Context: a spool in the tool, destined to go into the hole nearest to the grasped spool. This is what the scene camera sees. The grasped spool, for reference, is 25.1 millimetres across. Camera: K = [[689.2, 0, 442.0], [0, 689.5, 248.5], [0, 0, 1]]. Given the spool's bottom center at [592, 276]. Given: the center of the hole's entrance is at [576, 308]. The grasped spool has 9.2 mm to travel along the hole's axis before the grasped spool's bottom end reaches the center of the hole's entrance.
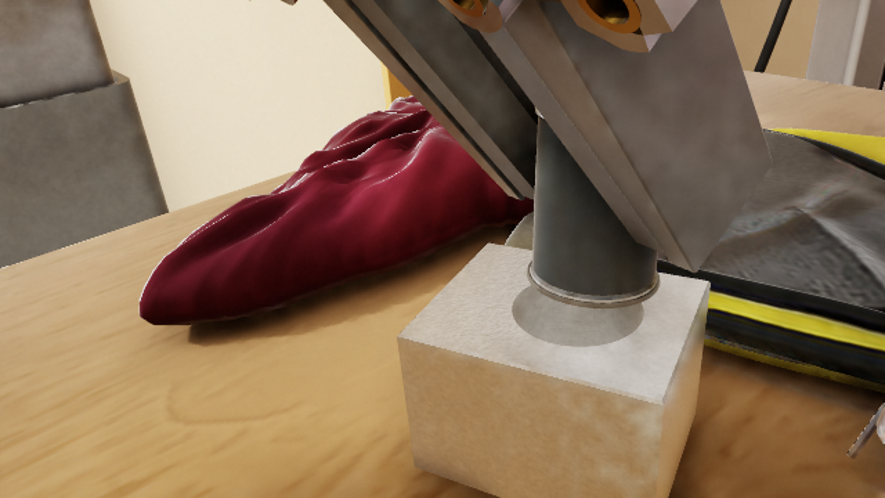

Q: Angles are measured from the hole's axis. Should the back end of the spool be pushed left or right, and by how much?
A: Left, 3°

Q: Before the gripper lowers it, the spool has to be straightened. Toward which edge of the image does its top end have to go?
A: Left

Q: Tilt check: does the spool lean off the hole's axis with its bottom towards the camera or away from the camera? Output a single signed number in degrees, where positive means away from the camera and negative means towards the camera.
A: -3

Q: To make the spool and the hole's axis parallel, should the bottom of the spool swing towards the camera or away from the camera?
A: away

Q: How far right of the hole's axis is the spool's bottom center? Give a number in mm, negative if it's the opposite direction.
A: 3

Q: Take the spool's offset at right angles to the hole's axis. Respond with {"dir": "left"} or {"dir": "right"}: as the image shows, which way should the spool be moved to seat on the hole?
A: {"dir": "left"}

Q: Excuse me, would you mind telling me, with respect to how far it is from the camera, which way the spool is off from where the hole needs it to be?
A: Too near the camera

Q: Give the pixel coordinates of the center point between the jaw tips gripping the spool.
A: [618, 172]

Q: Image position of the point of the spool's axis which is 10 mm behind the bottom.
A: [596, 228]

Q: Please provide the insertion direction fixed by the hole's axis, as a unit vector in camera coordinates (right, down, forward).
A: [0.08, 0.88, 0.47]

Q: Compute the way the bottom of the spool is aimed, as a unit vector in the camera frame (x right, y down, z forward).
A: [0.02, 0.91, 0.42]

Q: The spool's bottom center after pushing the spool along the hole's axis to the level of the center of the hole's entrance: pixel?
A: [591, 316]
